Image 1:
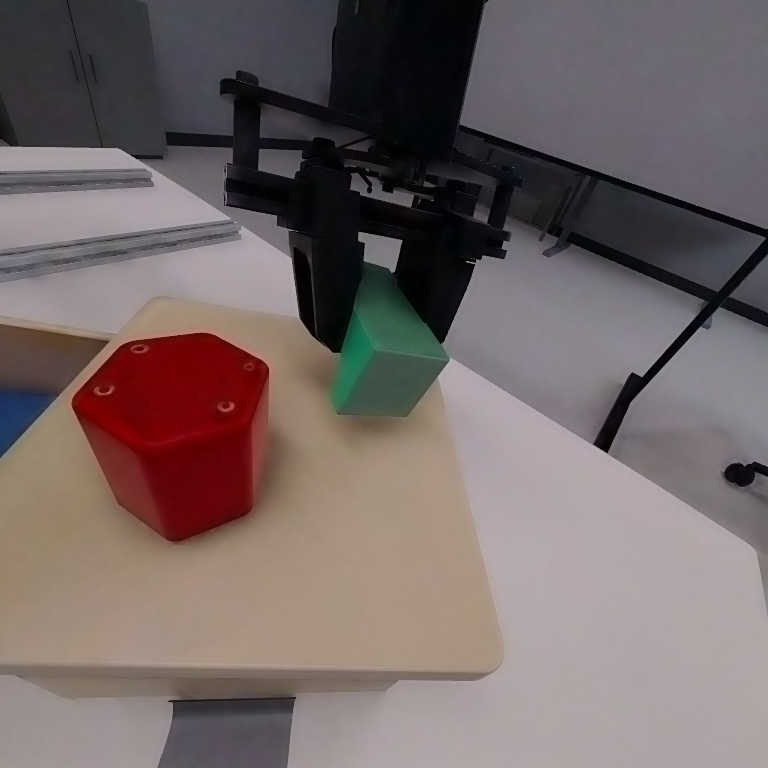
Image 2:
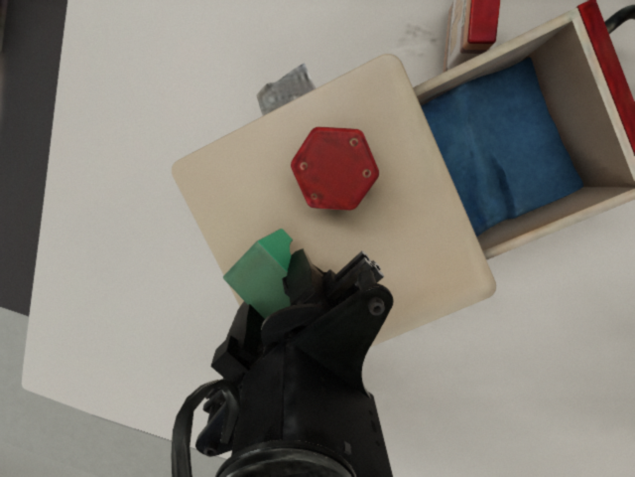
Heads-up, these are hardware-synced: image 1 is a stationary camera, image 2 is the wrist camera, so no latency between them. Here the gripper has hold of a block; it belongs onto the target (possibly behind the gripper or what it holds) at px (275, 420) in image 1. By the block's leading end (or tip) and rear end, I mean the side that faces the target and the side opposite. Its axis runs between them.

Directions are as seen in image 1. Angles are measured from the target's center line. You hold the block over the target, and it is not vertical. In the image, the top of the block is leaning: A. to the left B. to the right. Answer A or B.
B
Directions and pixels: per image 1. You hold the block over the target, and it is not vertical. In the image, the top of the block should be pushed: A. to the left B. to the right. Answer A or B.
A
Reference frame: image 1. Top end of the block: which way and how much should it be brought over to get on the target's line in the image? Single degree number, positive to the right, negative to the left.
-13°
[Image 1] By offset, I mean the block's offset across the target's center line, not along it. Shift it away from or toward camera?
Toward
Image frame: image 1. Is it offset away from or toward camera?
Away
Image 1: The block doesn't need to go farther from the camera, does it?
No, it doesn't.
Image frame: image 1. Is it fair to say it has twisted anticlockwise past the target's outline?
Yes
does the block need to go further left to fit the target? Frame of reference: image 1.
yes
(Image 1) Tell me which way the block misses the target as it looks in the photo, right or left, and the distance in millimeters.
Right, 25.6 millimeters
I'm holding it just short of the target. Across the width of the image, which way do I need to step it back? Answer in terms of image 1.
To the left.
